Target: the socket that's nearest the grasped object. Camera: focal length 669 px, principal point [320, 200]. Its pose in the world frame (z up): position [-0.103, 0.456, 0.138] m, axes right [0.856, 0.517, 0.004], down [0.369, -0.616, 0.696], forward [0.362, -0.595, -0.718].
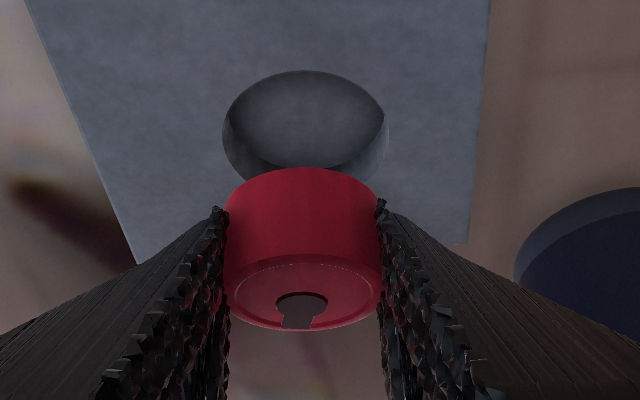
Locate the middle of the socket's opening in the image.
[305, 141]
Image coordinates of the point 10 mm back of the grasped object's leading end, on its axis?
[303, 257]
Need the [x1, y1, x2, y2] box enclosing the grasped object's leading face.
[223, 165, 380, 254]
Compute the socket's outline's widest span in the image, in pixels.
167
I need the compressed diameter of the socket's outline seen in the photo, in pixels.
130
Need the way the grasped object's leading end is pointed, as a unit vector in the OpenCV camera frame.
[-0.03, -0.82, 0.58]
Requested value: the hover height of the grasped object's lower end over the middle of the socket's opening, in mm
23.1
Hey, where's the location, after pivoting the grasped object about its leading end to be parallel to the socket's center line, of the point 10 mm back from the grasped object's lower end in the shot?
[301, 251]
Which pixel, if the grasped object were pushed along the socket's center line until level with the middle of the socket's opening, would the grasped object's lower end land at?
[303, 142]
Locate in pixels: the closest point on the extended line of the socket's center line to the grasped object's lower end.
[304, 213]
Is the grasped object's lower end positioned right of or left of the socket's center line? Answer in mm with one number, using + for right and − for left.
-0.4
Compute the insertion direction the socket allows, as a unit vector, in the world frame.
[0.00, 0.00, -1.00]
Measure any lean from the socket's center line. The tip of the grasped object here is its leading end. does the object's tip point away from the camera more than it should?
no
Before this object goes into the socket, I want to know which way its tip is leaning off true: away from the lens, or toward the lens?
Toward the lens
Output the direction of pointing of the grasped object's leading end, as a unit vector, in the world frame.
[-0.12, 0.14, -0.98]
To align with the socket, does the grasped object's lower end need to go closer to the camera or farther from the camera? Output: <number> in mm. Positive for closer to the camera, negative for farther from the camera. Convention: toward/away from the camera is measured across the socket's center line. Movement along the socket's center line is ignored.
+0.4
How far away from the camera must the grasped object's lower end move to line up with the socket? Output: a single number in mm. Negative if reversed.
-0.4
